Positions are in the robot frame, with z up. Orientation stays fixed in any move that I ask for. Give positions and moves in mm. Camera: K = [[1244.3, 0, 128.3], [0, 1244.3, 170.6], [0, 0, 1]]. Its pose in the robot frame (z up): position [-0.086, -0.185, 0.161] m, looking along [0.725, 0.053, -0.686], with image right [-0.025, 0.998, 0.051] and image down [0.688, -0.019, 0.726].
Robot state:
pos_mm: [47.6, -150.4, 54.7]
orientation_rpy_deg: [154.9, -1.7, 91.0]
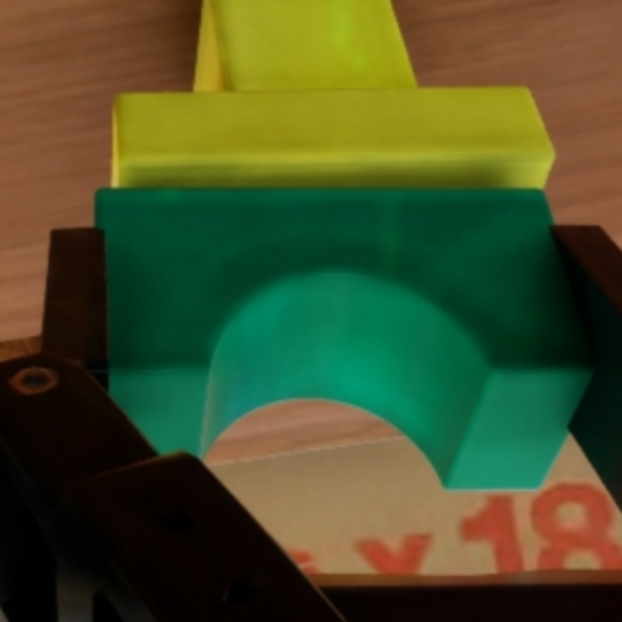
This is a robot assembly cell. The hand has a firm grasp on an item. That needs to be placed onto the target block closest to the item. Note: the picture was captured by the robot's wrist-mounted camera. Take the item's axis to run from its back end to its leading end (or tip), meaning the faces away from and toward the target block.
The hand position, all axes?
[47.6, -150.4, 54.7]

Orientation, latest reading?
[154.9, -1.7, 91.0]
